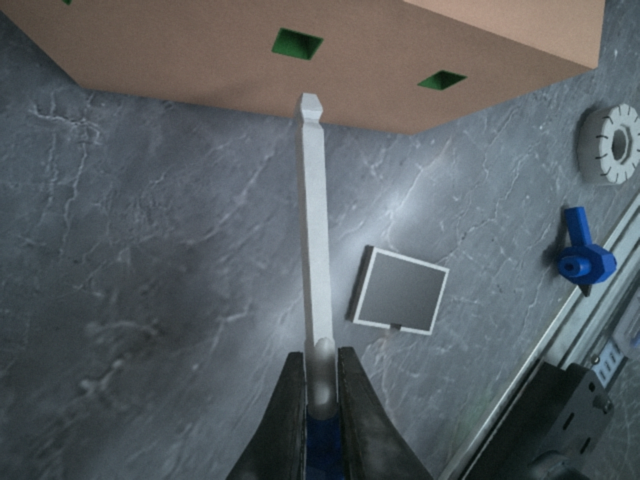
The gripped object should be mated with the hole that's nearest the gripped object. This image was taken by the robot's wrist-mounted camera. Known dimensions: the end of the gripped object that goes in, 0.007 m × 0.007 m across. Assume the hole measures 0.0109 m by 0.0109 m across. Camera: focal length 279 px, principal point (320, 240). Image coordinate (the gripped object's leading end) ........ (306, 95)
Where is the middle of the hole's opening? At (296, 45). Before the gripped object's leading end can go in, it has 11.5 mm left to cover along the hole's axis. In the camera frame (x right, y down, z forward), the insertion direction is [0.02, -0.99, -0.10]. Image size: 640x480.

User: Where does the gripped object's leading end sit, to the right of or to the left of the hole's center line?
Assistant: Right
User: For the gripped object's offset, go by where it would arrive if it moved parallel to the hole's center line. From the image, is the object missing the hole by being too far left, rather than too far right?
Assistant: No
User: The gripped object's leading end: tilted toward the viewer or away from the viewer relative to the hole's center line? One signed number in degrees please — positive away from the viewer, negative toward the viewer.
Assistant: 1
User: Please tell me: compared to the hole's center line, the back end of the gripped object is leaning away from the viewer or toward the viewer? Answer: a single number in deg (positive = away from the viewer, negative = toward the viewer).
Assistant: -1
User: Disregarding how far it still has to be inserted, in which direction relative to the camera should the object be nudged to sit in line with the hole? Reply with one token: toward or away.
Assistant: toward
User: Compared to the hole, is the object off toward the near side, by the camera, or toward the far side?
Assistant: Toward the far side, 4.5 mm.
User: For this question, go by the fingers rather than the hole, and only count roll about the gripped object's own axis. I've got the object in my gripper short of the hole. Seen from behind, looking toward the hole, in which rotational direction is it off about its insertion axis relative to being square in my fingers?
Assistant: Clockwise
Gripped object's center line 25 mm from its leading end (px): (311, 180)
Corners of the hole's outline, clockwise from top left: (282, 29), (321, 39), (308, 59), (273, 51)
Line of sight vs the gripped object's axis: 68 degrees
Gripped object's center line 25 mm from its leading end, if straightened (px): (305, 180)
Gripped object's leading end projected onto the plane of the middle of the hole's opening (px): (307, 55)
